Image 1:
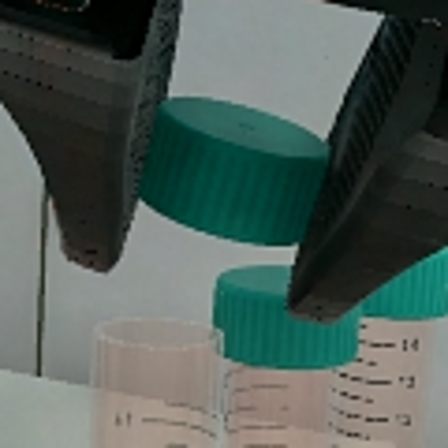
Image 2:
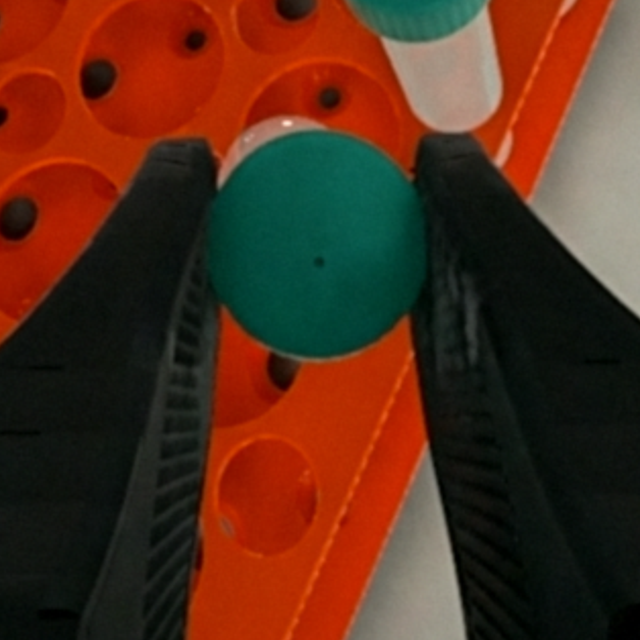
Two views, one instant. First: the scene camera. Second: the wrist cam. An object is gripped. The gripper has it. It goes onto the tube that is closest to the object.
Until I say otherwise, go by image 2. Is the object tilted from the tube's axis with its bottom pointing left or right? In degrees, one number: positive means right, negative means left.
-13

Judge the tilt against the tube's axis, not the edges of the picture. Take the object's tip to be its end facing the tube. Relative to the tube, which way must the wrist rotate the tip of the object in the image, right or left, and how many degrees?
Right, 13 degrees

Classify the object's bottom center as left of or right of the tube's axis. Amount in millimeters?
8 mm right

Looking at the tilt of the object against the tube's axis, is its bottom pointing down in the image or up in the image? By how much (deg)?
6° up

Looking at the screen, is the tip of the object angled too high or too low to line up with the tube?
Too high

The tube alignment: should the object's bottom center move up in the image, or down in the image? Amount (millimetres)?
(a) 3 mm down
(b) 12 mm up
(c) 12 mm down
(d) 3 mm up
b
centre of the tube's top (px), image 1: x=158, y=331
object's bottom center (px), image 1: x=222, y=211
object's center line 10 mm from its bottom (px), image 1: x=245, y=130
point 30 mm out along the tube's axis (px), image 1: x=168, y=93
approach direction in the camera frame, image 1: [-0.05, 0.97, 0.25]
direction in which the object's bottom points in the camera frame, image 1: [-0.26, 0.90, 0.36]
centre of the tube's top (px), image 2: x=284, y=182
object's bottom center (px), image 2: x=315, y=248
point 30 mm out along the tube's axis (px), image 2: x=214, y=108
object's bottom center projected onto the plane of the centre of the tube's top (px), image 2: x=347, y=278
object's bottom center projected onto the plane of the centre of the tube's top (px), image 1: x=214, y=358
